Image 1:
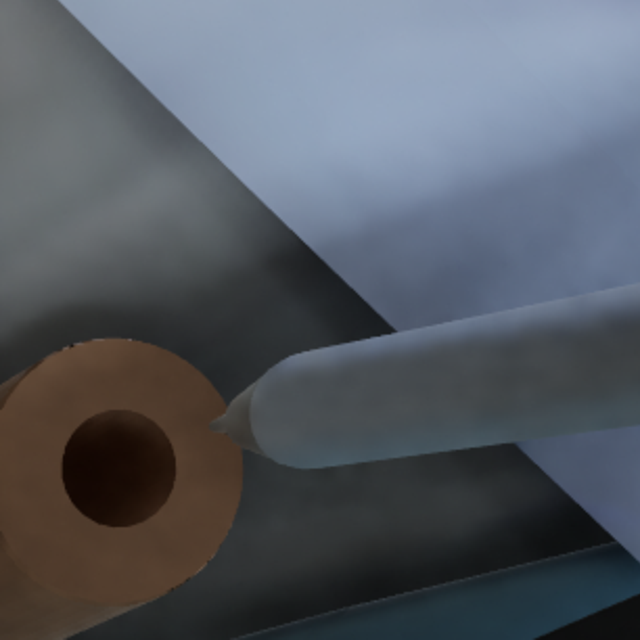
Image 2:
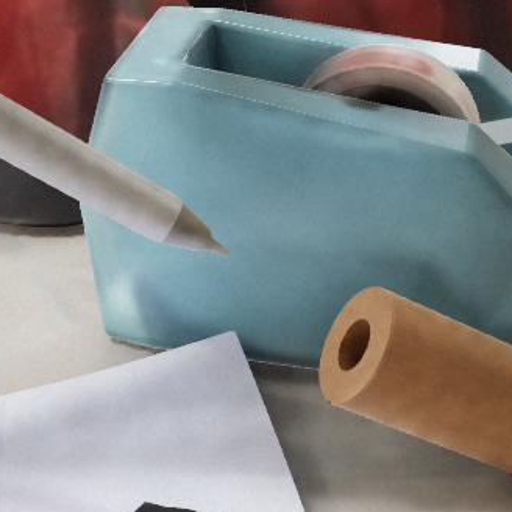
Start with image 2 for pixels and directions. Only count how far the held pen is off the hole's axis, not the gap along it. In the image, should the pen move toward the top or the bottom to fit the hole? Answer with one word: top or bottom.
bottom

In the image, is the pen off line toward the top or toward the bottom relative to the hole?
Toward the top

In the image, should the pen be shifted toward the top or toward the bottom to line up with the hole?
Toward the bottom

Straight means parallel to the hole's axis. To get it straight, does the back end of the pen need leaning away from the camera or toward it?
Toward the camera

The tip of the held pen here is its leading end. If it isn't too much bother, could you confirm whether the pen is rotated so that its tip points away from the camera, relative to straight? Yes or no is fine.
No

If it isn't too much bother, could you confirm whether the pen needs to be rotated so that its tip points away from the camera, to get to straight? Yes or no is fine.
Yes

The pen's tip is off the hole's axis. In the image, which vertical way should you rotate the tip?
Up

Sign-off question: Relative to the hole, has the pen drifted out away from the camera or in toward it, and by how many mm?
In toward the camera, 5.0 mm
